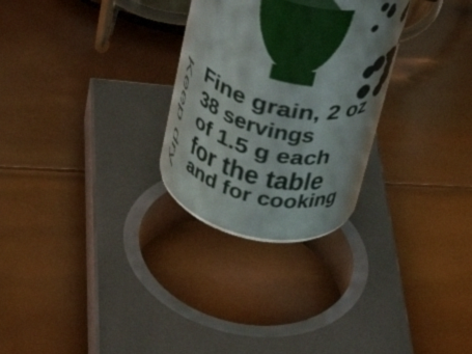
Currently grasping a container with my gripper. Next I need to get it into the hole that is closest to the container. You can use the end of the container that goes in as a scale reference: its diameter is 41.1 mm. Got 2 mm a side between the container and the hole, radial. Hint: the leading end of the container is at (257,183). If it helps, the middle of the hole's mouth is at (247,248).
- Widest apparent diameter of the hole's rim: 217 px
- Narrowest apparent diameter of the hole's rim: 144 px
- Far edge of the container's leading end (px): (270,130)
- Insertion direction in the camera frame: [-0.21, 0.71, 0.67]
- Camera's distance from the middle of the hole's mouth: 43.8 cm
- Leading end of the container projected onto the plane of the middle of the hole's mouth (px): (246,232)
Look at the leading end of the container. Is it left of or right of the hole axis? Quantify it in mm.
Left, 0.9 mm
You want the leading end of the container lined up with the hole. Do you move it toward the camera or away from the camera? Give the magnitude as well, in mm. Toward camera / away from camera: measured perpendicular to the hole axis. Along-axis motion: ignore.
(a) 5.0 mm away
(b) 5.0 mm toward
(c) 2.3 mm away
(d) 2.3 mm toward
b
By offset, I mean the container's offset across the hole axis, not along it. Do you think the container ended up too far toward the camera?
No
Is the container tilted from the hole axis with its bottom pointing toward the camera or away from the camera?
Toward
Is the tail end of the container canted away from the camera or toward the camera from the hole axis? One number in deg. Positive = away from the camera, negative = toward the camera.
+6
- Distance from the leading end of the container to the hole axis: 5.0 mm
